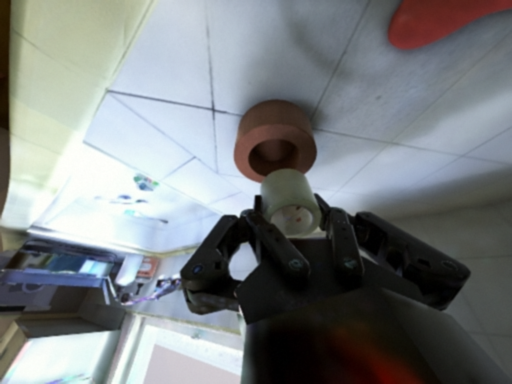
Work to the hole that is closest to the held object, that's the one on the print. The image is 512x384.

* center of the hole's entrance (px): (274, 160)
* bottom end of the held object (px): (284, 190)
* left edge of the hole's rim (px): (248, 162)
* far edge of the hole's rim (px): (275, 177)
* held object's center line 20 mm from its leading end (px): (286, 201)
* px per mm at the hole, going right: 0.9
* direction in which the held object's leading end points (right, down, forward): [0.01, -0.62, 0.79]
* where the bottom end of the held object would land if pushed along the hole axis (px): (283, 175)
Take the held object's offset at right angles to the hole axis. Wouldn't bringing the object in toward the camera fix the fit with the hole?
Yes
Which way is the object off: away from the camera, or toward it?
away
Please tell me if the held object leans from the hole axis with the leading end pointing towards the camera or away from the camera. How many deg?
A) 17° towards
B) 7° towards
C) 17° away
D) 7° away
C
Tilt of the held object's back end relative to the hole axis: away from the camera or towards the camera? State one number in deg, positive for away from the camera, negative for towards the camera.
-17
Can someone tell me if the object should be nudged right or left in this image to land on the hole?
It should be nudged left.
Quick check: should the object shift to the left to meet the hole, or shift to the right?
It should shift to the left.
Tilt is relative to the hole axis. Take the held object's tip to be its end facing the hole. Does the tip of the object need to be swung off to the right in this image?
Yes.
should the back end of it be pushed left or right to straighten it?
left
